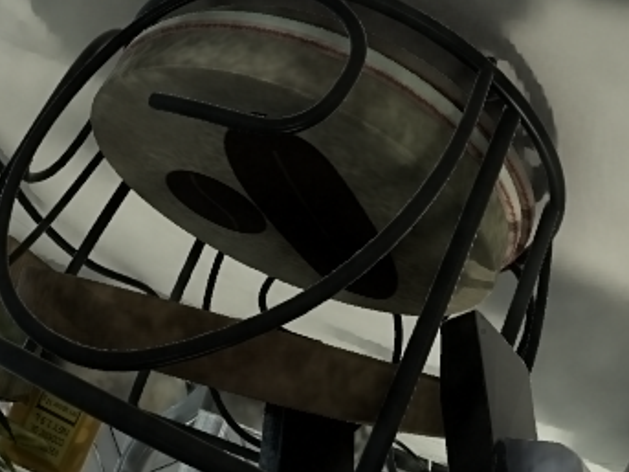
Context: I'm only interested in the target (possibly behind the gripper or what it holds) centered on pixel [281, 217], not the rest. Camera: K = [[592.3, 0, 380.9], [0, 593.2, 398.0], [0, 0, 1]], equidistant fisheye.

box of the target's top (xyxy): [89, 67, 496, 318]
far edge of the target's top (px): (258, 272)
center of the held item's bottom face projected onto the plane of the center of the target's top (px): (302, 223)
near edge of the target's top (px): (332, 107)
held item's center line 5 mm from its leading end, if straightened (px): (244, 347)
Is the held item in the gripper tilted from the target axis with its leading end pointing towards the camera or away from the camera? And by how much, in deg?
towards, 10.2°
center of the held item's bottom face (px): (254, 326)
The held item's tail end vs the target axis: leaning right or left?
right
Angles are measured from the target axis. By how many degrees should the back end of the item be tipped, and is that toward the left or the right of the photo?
8.7°, toward the left.
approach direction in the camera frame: [0.37, -0.92, 0.16]
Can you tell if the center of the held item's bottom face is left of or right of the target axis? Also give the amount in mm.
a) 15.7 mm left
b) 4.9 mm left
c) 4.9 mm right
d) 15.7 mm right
c
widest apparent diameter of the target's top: 442 px
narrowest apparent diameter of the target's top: 178 px
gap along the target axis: 25.6 mm
